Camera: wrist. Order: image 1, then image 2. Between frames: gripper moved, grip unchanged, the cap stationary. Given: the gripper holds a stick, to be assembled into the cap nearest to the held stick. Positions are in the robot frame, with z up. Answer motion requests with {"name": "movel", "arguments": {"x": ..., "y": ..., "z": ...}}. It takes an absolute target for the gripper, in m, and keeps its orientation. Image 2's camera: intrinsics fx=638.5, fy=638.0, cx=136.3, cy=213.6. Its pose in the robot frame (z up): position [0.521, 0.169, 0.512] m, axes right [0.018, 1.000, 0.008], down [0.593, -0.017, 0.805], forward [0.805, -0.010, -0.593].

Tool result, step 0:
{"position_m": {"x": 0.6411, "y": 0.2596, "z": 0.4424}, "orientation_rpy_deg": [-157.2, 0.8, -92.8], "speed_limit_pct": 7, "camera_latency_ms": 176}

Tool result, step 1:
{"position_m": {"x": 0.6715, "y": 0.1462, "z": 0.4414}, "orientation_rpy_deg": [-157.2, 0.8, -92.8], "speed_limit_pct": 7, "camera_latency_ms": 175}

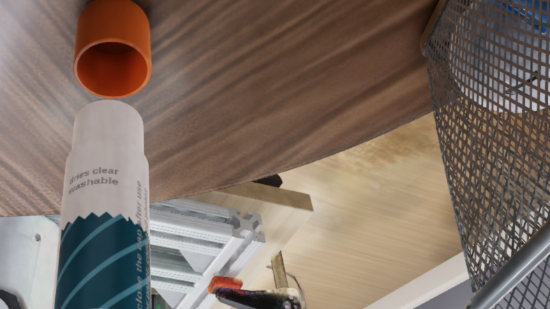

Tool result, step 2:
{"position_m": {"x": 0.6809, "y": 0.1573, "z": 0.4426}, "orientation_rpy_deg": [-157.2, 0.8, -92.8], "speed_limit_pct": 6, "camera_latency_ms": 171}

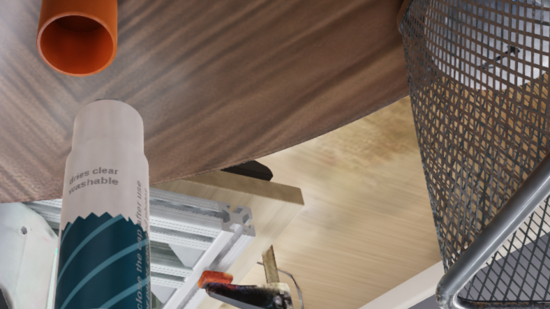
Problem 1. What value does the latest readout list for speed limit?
6%
